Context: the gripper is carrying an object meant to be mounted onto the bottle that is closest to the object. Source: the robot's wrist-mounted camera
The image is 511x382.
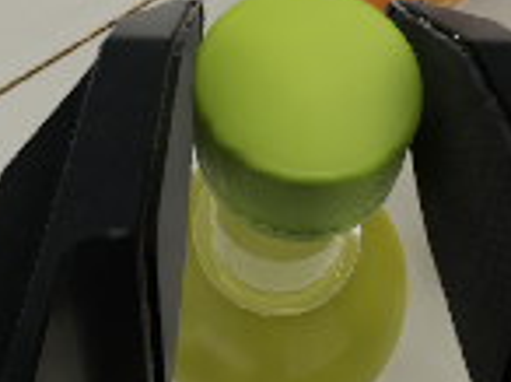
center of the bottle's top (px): (281, 188)
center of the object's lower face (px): (297, 138)
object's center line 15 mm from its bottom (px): (305, 84)
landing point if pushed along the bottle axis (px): (289, 200)
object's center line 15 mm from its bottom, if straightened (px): (303, 84)
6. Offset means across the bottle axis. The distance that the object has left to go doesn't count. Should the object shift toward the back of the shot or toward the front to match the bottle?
Toward the back
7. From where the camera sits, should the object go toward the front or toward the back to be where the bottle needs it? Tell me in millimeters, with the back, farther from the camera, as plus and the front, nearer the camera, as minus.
+1.8 mm
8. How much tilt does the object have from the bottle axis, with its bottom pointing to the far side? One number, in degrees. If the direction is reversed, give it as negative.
0
